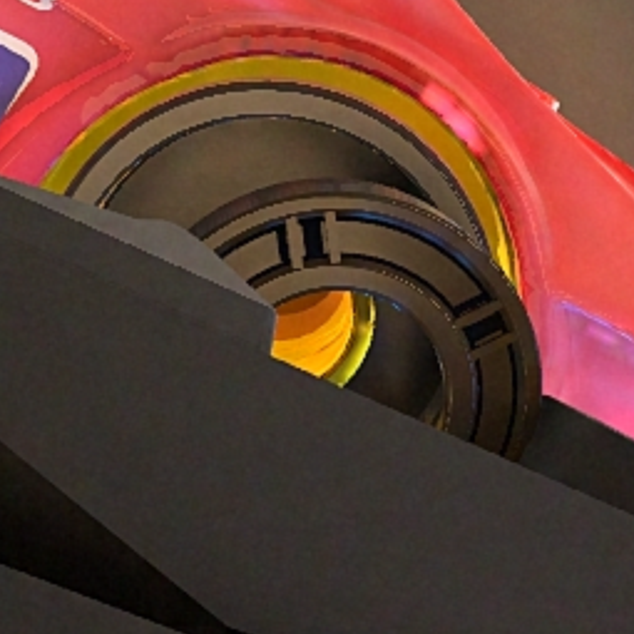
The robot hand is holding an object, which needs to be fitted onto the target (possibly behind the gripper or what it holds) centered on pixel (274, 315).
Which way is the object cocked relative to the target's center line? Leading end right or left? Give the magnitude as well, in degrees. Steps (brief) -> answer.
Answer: Leading end at (324, 376)
10 mm back along its center line: (337, 408)
If it were straight, that would be at (325, 400)
The difference has a component of 11.5 px right
At about 11.13 px/mm, that's 11.5 / 11.13 = 1.0 mm
Its tail end leans asin(1.0 / 10) = 6° that way, so its leading end points left
Answer: Left, 6°
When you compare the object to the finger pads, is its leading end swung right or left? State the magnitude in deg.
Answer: Hard to tell from this view: somewhere between 38° left and 14° right. A closer look or another angle would help.
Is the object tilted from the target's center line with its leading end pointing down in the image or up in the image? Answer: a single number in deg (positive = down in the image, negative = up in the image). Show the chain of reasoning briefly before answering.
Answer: Leading end at (324, 376)
10 mm back along its center line: (337, 408)
If it were straight, that would be at (325, 400)
The difference has a component of 7.9 px down in the image
At about 10.77 px/mm, that's 7.9 / 10.77 = 0.7 mm
Its tail end leans asin(0.7 / 10) = 4° that way, so its leading end points up in the image
Answer: -4
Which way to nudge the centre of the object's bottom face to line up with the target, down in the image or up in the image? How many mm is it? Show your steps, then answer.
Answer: Leading end at (324, 376), target at (274, 315)
Gap along the axis ≈ 11.1 mm
Pushed straight on, it lands at (323, 352)
Its miss has a component of 37.1 px down in the image
Scale that way ≈ 9.7 px/mm
Offset = 37.1 / 9.7 = 3.8 mm
Answer: Up, 3.8 mm
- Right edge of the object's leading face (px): (521, 366)
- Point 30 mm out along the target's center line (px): (268, 382)
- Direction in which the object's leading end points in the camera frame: [-0.20, -0.31, 0.93]
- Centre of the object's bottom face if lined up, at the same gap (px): (272, 337)
